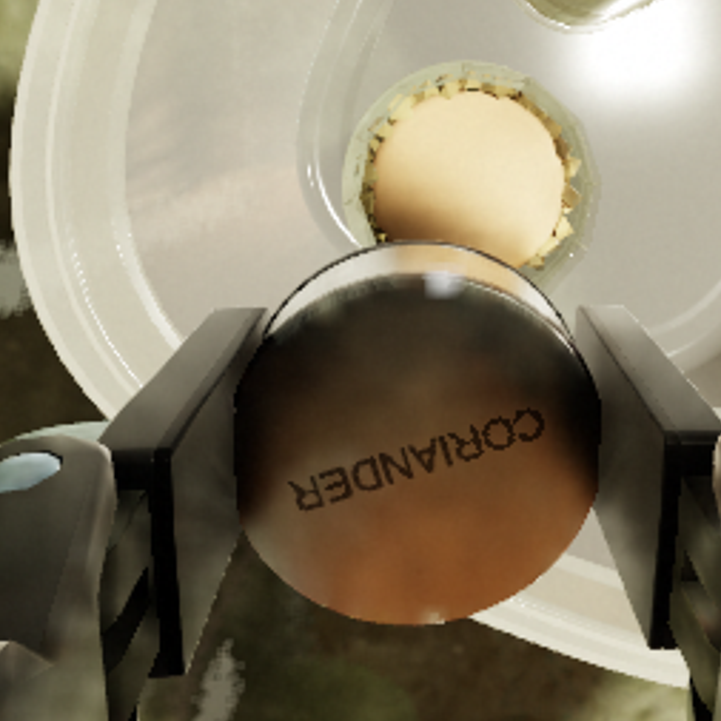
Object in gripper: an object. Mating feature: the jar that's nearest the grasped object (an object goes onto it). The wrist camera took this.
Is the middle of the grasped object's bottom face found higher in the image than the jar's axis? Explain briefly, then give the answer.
Leading end at (418, 402), jar at (473, 194)
Gap along the axis ≈ 9.9 mm
Pushed straight on, it lands at (418, 376)
Its miss has a component of 180.8 px down in the image
Scale that way ≈ 6.73 px/mm
Offset = 180.8 / 6.73 = 26.9 mm
So: no
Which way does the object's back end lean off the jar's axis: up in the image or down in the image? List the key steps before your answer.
Leading end at (418, 402)
10 mm back along its center line: (417, 438)
If it were straight, that would be at (417, 434)
The difference has a component of 4.2 px down in the image
At about 8.06 px/mm, that's 4.2 / 8.06 = 0.5 mm
Its back end leans asin(0.5 / 10) = 3° that way, so its leading end points up in the image
So: down
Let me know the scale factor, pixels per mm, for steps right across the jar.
6.9
